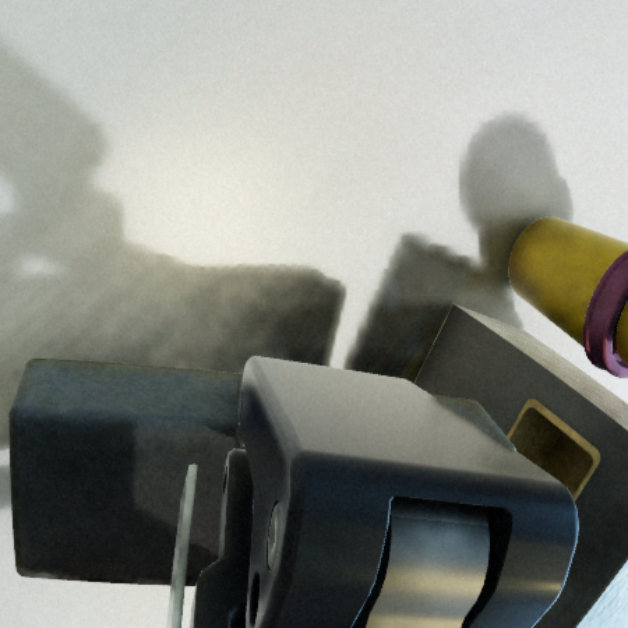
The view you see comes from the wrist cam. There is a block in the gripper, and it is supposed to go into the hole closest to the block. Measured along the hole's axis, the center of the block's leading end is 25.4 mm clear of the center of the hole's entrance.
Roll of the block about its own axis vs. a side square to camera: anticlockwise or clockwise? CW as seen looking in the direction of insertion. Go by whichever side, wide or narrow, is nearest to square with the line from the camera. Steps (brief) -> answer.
Across its leading end, its midline runs from (441, 558) to (500, 423)
Square to the camera, that would run from (464, 579) to (473, 411)
So it's rolled about 36° clockwise
Answer: Clockwise
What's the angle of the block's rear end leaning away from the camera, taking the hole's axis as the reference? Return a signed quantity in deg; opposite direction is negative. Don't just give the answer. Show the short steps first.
If it were straight, the block would be seen about 41° from end-on
It's seen about 58° from end-on
Its rear end leans 58 - 41 = 17° further from the camera, so its leading end points nearer to the camera
Answer: 17
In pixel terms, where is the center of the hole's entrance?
(518, 501)
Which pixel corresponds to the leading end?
(469, 495)
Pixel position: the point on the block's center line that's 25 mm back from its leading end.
(393, 491)
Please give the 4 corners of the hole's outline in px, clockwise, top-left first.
(529, 403), (596, 459), (504, 597), (451, 535)
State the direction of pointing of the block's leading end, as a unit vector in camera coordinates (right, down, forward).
[0.97, 0.06, 0.23]
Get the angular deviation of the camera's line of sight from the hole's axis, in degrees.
36
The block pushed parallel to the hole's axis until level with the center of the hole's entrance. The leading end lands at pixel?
(520, 499)
